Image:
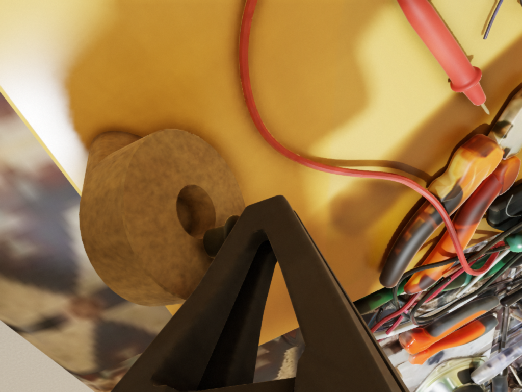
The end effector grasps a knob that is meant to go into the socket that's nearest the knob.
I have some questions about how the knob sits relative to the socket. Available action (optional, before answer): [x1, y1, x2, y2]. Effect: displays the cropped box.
[90, 140, 290, 340]
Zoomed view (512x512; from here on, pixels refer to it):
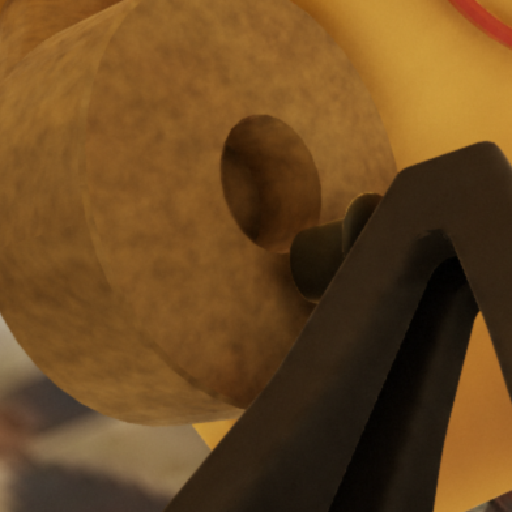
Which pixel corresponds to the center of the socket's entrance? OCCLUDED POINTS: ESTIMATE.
[274, 183]
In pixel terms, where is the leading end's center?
[310, 266]
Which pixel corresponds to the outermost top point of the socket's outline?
[256, 114]
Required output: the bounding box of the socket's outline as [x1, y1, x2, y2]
[220, 114, 321, 253]
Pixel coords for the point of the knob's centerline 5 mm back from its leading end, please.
[340, 259]
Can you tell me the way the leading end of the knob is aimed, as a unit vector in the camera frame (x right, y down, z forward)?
[-0.87, 0.24, 0.44]
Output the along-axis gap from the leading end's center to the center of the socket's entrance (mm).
3 mm
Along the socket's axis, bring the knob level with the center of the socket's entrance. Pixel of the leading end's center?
[292, 270]
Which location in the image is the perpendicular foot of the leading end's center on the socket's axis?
[291, 177]
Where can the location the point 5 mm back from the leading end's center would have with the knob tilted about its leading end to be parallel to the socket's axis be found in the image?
[338, 260]
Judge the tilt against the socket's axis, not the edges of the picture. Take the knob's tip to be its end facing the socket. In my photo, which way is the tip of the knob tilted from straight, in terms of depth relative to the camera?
Toward the camera
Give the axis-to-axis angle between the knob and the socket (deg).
5.8 degrees
